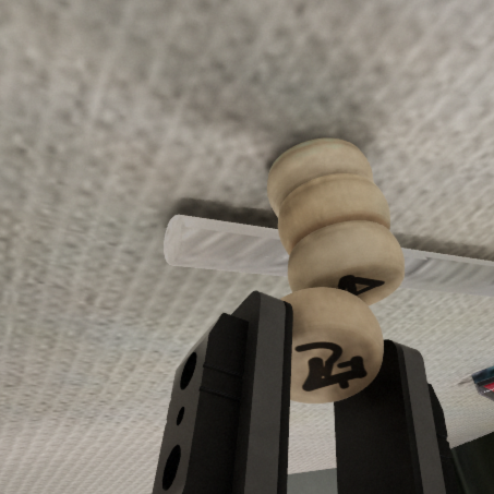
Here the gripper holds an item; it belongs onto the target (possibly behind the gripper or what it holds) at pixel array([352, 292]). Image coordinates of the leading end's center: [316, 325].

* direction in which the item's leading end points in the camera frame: [-0.07, -0.59, 0.80]

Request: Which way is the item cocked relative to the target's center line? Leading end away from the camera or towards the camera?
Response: away

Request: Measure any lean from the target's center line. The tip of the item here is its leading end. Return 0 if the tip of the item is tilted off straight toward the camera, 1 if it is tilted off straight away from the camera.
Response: 1

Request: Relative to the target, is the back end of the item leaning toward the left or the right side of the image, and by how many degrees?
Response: Toward the left side, 4 degrees
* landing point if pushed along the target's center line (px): [310, 301]
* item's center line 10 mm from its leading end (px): [321, 364]
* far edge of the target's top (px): [355, 312]
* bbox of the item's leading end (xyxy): [258, 283, 373, 363]
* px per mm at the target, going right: 4.7
